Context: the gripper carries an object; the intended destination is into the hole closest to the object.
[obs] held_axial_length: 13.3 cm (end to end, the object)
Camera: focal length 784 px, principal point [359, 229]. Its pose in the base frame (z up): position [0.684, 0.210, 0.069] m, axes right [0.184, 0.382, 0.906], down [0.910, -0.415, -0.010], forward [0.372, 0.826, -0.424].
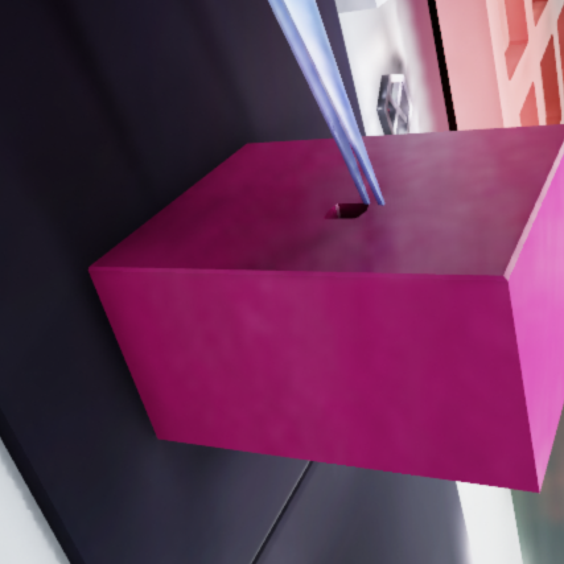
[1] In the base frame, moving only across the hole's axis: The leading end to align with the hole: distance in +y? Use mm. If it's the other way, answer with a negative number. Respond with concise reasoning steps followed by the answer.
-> Move right ≈ -5.0 mm, along [-0.03, 0.46, 0.89]
Move away from the camera ≈ 2.4 mm, along [-0.06, 0.89, -0.46]
y: -5.0 × 0.46 + 2.4 × 0.89 = -0.2 mm
So: -0.2
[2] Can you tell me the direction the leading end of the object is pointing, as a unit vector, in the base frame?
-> [0.97, 0.21, 0.08]
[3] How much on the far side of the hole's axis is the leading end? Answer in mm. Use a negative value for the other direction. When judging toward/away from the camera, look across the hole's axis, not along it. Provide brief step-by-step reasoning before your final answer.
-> Leading end at [374, 203], hole at [347, 210]
Gap along the axis ≈ 1.2 mm
Pushed straight in, it lands at [375, 209]
Its miss has a component of 5.5 px towards the camera
Scale that way ≈ 2.27 px/mm
Offset = 5.5 / 2.27 = 2.4 mm
So: -2.4
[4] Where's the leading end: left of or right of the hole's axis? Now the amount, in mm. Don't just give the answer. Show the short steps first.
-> Leading end at [374, 203], hole at [347, 210]
Gap along the axis ≈ 1.2 mm
Pushed straight in, it lands at [375, 209]
Its miss has a component of 28.1 px right
Scale that way ≈ 5.63 px/mm
Offset = 28.1 / 5.63 = 5.0 mm
So: right, 5.0 mm
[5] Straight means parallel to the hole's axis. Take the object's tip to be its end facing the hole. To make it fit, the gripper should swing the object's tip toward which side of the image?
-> Left
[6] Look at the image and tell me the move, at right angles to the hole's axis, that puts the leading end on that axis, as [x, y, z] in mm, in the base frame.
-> [0.0, -0.1, -5.5]
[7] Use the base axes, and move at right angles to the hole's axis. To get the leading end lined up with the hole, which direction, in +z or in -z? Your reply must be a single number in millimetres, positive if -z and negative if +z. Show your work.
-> Move right ≈ -5.0 mm, along [-0.03, 0.46, 0.89]
Move away from the camera ≈ 2.4 mm, along [-0.06, 0.89, -0.46]
z: -5.0 × 0.89 + 2.4 × -0.46 = -5.6 mm
So: +5.6
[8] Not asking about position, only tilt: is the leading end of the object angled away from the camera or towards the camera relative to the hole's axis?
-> away
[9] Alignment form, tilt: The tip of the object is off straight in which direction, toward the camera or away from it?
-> The tip is off straight by 5° away from the camera.
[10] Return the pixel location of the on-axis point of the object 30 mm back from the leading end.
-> [312, 47]
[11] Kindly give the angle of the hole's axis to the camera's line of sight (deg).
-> 66 deg
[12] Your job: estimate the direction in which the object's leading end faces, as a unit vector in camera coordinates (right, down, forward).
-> [0.33, 0.80, 0.50]
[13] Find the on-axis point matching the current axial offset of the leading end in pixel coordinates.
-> [345, 204]
